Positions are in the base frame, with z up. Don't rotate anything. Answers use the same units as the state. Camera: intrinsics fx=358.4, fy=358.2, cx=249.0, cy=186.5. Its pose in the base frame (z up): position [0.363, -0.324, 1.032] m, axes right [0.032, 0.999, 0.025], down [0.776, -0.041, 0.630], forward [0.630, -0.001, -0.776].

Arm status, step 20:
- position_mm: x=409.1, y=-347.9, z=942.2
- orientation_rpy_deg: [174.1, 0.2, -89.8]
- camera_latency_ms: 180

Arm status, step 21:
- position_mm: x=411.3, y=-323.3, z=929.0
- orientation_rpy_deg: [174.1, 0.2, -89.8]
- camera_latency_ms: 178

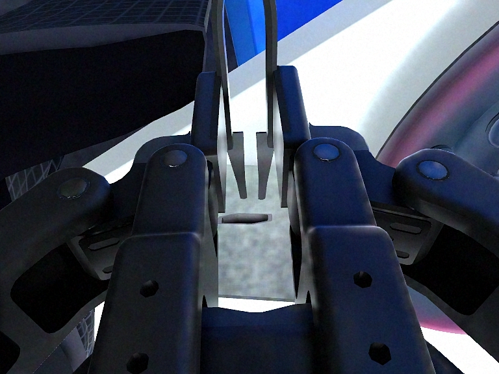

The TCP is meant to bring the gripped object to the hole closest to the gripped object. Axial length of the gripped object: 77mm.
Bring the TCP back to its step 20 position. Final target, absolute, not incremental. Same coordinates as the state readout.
x=409.1, y=-347.9, z=942.2

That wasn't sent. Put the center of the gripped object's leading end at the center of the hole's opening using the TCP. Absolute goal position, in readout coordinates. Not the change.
x=417.6, y=-326.5, z=932.8
